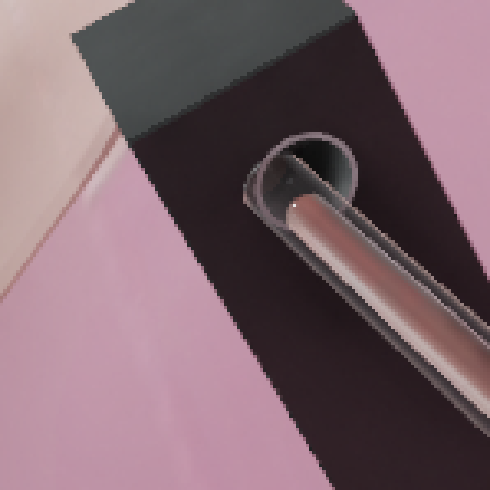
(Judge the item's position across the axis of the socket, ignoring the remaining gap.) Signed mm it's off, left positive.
5.6 mm
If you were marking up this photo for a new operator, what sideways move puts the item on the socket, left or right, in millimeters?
Right, 5.6 mm
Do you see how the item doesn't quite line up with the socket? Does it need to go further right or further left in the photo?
It needs to go further right.
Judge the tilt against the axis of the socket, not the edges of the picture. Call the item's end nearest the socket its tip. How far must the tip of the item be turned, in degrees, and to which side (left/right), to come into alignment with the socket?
23 degrees, right
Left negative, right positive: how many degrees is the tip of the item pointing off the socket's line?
-23°
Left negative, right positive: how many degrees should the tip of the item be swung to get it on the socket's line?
23°
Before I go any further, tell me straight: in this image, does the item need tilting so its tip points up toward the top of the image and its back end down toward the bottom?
No
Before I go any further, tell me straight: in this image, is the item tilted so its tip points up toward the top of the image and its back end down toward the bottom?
Yes
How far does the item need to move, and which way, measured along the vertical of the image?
3.9 mm toward the bottom
